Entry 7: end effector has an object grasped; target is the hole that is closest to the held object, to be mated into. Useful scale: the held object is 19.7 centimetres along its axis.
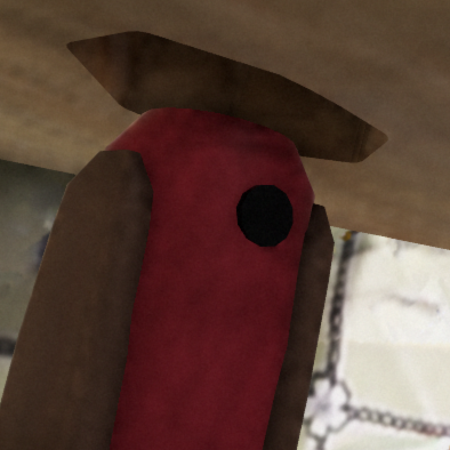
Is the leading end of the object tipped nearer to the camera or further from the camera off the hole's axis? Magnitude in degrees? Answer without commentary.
0 degrees

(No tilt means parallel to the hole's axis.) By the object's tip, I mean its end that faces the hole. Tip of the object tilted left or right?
Left

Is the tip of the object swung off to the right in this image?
No.

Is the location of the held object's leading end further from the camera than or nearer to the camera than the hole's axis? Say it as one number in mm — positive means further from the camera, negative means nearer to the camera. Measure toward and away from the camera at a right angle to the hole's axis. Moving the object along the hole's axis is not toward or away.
+4.3

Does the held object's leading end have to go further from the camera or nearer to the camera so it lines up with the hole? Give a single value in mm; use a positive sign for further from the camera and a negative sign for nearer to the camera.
-4.3
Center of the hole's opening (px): (223, 105)
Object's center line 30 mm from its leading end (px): (157, 406)
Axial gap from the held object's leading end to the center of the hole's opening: 1.2 mm
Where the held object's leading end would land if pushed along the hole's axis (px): (223, 116)
